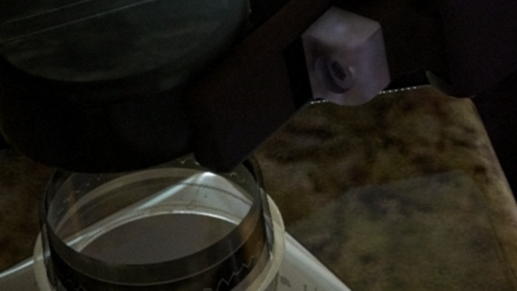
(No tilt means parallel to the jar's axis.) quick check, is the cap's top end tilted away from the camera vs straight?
yes
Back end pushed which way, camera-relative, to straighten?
Toward the camera.
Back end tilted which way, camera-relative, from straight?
Away from the camera.
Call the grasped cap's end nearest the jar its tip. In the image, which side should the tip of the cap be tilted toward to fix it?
Left
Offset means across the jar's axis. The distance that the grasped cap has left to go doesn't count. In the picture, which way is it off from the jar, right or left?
left
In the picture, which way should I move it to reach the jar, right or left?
right
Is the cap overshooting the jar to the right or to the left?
left
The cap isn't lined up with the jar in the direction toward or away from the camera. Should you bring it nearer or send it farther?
Nearer
